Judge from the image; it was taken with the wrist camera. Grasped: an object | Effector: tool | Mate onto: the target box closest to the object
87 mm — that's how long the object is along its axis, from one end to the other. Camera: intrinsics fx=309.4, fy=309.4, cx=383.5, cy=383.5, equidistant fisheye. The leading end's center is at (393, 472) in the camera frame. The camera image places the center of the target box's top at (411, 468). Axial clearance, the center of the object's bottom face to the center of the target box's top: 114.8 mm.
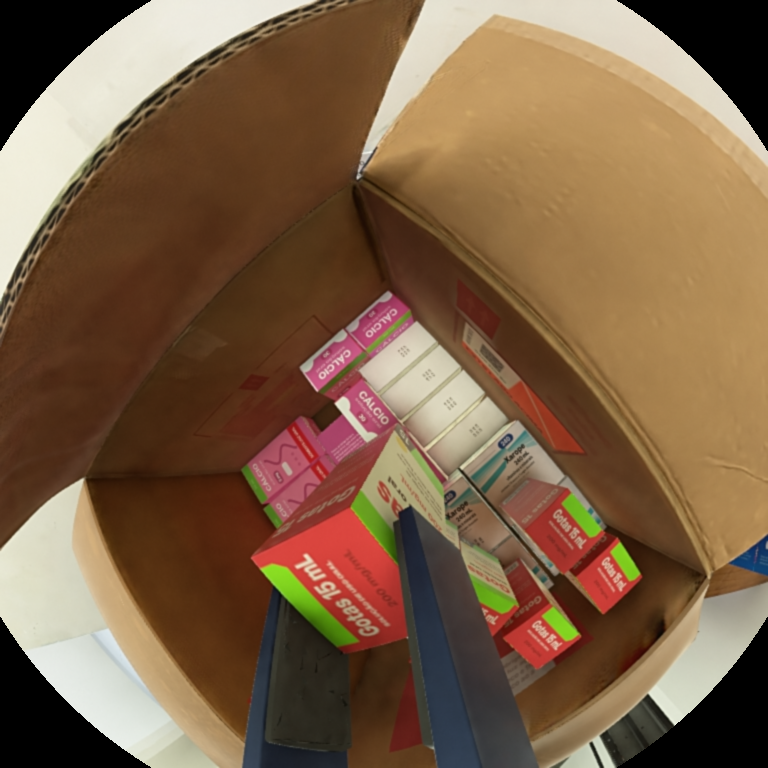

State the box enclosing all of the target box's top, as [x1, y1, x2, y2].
[378, 430, 446, 502]
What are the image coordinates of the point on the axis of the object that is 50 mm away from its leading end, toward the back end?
(374, 523)
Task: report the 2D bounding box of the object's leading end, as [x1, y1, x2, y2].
[343, 421, 443, 518]
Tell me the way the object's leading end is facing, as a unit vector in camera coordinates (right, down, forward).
[0.15, -0.07, 0.99]
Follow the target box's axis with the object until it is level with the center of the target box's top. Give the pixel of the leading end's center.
(416, 464)
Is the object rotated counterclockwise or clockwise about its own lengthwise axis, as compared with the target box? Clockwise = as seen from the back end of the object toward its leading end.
Clockwise
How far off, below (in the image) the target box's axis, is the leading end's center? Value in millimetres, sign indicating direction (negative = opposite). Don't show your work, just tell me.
-3.0
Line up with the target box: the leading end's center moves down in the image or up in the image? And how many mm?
Down, 3.0 mm
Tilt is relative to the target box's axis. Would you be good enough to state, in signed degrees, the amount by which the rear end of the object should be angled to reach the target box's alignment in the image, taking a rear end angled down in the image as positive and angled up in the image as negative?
-17°
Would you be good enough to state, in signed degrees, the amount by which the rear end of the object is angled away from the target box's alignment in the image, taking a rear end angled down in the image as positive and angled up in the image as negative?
+17°
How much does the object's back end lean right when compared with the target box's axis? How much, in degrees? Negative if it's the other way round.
2
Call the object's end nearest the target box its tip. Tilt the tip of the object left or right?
Right
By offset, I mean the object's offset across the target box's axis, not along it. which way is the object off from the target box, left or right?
right
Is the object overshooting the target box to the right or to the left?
right
